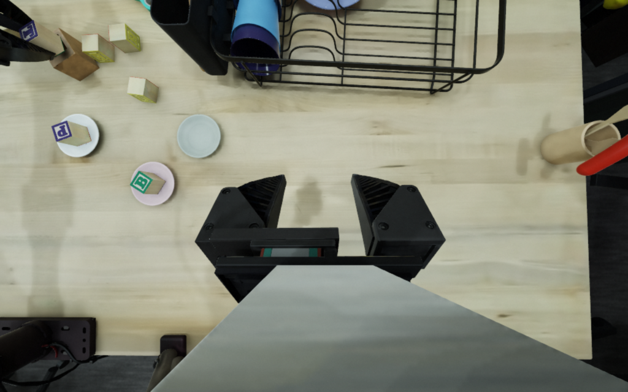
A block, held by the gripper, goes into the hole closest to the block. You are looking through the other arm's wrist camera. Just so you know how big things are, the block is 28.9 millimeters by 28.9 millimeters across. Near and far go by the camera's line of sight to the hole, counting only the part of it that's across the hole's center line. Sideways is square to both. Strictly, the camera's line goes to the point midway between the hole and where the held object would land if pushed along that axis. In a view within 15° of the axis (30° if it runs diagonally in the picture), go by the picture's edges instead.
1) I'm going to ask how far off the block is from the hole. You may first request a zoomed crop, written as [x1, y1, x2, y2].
[20, 0, 120, 100]
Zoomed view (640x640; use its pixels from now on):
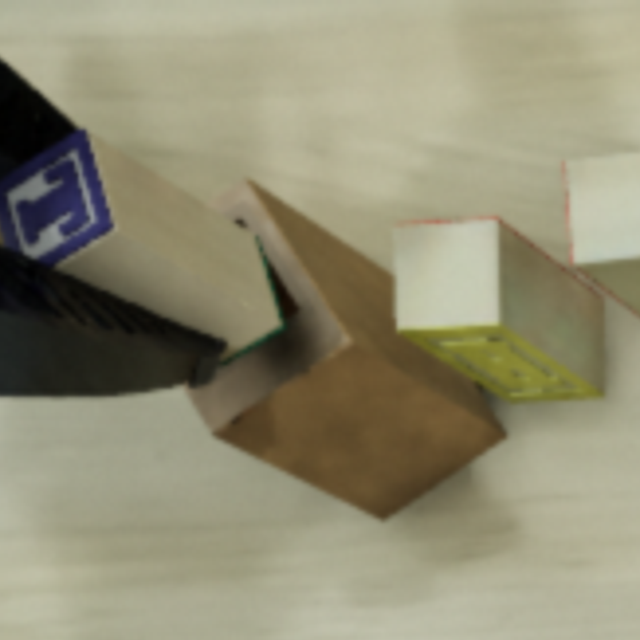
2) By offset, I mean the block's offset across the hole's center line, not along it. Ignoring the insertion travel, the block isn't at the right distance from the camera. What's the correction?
Move it farther from the camera.
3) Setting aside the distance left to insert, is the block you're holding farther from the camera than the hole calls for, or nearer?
Nearer
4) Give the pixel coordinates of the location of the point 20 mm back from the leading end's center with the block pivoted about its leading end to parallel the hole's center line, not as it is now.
[120, 246]
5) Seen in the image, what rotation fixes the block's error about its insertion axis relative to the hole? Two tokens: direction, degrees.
anticlockwise 10
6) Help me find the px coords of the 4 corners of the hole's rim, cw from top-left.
[146, 281], [240, 216], [300, 309], [206, 374]
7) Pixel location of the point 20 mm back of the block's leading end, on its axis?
[112, 242]
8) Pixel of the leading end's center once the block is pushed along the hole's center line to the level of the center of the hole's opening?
[274, 335]
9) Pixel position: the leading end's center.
[228, 309]
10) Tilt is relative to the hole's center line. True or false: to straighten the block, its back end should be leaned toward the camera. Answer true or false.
true
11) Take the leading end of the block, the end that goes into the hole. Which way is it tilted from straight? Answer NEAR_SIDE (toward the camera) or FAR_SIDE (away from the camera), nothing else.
NEAR_SIDE
